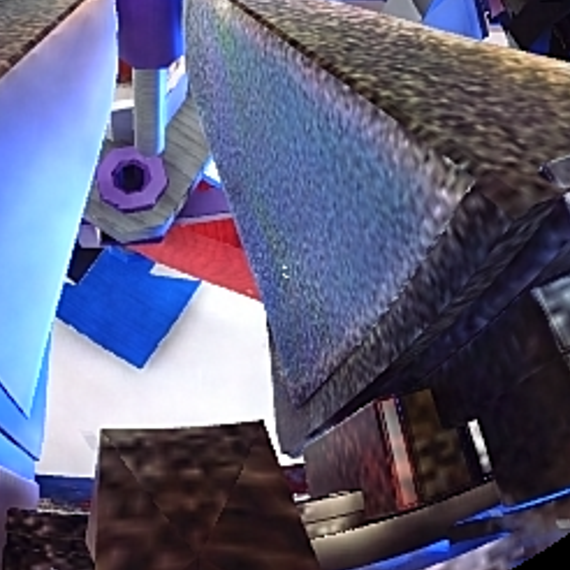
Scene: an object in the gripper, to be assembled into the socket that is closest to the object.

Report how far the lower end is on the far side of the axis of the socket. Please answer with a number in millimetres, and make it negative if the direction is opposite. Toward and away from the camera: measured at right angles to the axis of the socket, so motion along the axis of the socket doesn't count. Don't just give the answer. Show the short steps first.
Lower end at [149, 151], socket at [131, 176]
Gap along the axis ≈ 9.6 mm
Pushed straight in, it lands at [148, 166]
Its miss has a component of 9.9 px away from the camera
Scale that way ≈ 3.41 px/mm
Offset = 9.9 / 3.41 = 2.9 mm
Answer: 2.9

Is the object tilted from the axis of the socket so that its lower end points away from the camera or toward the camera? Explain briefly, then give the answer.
If it were straight, the object would be seen about 25° from end-on
It's seen about 30° from end-on
Its top leans 30 - 25 = 5° away from the camera, so its lower end points toward the camera
Answer: Toward

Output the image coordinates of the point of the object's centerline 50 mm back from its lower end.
[149, 12]

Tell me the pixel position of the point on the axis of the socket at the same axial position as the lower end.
[130, 162]
